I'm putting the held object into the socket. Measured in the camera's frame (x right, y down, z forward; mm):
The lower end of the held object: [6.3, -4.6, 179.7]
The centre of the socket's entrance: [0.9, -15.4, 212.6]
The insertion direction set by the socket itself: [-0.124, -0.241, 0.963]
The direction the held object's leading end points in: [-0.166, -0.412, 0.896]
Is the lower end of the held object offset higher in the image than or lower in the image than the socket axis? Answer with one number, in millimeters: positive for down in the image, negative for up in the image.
2

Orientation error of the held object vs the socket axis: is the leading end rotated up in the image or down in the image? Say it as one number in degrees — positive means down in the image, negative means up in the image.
-10

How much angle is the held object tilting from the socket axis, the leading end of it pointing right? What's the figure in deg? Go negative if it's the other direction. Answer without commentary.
-3
